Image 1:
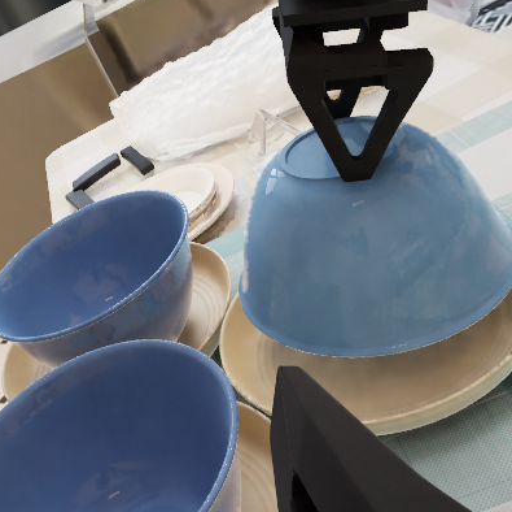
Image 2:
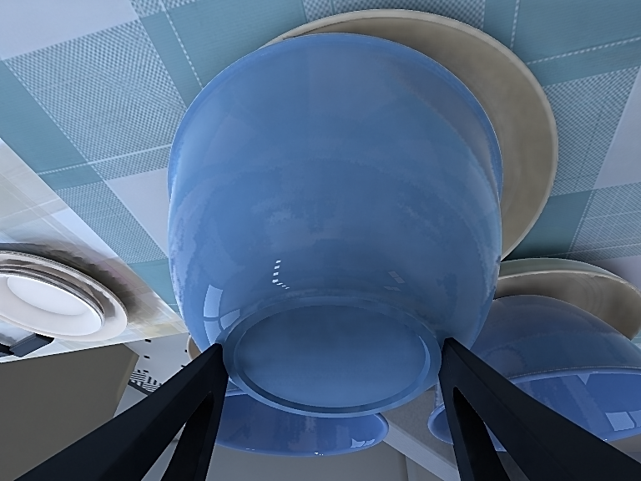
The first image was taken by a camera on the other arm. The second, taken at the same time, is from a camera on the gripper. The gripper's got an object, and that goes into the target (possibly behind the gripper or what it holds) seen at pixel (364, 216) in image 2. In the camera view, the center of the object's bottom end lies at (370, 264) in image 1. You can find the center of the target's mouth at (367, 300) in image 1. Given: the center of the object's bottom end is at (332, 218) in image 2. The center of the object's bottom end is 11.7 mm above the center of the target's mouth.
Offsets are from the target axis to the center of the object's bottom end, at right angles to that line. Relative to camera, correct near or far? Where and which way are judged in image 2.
Far

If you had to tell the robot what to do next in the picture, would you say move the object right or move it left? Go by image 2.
I'd say move it right.

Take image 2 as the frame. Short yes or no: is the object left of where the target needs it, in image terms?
Yes

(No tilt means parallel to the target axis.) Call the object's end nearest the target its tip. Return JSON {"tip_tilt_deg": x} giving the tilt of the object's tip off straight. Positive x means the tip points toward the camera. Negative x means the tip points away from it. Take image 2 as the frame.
{"tip_tilt_deg": -6}

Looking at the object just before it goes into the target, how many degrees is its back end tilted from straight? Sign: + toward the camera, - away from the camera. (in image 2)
+6°
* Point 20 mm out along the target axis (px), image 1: (356, 275)
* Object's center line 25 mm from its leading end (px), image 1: (361, 232)
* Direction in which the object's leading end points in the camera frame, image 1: [0.36, 0.83, 0.43]
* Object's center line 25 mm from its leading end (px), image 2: (331, 248)
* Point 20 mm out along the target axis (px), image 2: (366, 240)
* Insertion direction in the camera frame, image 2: [0.03, -0.71, 0.71]
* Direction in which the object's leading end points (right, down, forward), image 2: [0.03, -0.62, 0.78]
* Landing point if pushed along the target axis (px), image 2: (332, 204)
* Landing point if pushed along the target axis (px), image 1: (376, 278)
